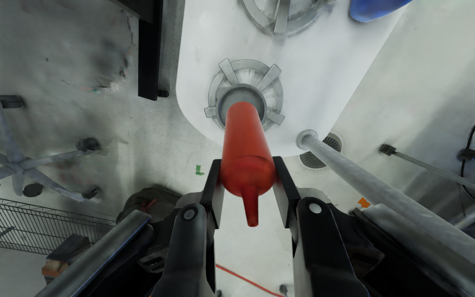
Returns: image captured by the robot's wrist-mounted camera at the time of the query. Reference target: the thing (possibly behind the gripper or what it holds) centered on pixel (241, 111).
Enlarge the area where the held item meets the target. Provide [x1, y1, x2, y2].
[160, 30, 350, 220]
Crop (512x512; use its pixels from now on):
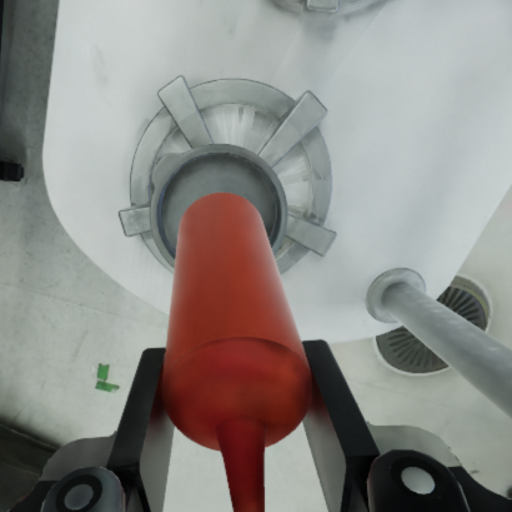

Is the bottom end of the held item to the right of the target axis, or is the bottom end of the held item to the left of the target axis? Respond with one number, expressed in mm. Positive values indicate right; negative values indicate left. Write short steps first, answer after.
Leading end at (220, 232), target at (218, 219)
Gap along the axis ≈ 30.3 mm
Pushed straight in, it lands at (219, 219)
Its miss has a component of 0.7 px right
Scale that way ≈ 2.09 px/mm
Offset = 0.7 / 2.09 = 0.3 mm
Answer: 0.3

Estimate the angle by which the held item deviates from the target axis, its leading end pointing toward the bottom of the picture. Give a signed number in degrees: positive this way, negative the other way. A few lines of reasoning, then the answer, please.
Leading end at (220, 232)
50 mm back along its center line: (228, 307)
If it were straight, that would be at (224, 270)
The difference has a component of 38.5 px toward the bottom of the picture
At about 3.23 px/mm, that's 38.5 / 3.23 = 11.9 mm
Its tail end leans asin(11.9 / 50) = 14° that way, so its leading end points toward the top of the picture
Answer: -14

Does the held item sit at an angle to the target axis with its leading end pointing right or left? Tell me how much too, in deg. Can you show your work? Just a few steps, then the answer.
Leading end at (220, 232)
50 mm back along its center line: (228, 307)
If it were straight, that would be at (224, 270)
The difference has a component of 4.6 px right
At about 3.43 px/mm, that's 4.6 / 3.43 = 1.3 mm
Its tail end leans asin(1.3 / 50) = 1° that way, so its leading end points left
Answer: 1° left

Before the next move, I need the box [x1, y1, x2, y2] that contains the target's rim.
[157, 152, 279, 278]

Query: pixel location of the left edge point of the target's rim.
(157, 219)

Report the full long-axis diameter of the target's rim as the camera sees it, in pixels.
126

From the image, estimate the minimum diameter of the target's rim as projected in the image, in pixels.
122
